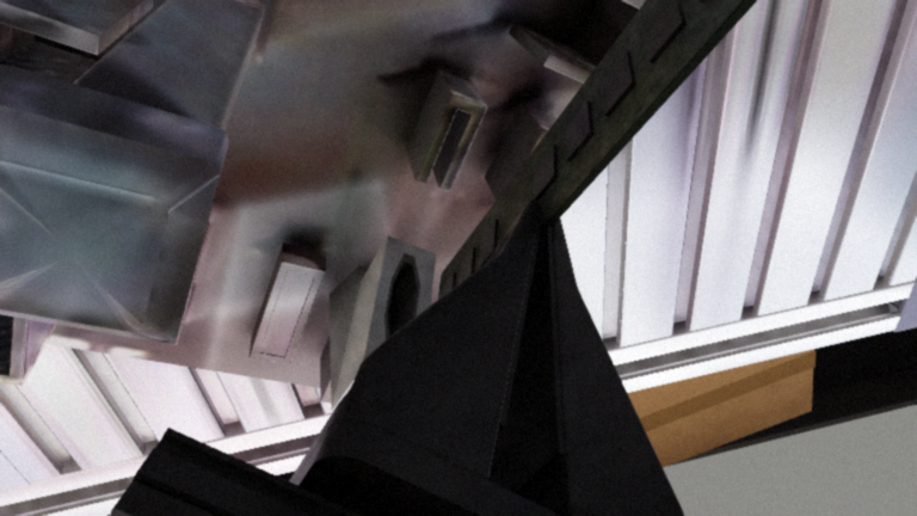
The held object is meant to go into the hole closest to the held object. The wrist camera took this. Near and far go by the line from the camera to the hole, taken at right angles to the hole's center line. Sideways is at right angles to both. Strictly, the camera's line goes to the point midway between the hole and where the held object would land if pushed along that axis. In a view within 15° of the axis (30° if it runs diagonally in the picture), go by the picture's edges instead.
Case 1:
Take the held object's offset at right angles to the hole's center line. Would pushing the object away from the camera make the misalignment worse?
No
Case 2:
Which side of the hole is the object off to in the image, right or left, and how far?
Right, 11.6 mm
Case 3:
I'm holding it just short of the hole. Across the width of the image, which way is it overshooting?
To the right.
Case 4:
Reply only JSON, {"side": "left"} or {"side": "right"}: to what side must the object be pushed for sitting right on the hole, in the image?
{"side": "left"}
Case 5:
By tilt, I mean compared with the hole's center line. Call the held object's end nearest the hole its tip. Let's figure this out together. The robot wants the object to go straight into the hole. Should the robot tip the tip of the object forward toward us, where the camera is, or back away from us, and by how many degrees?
Forward toward us, 4 degrees.
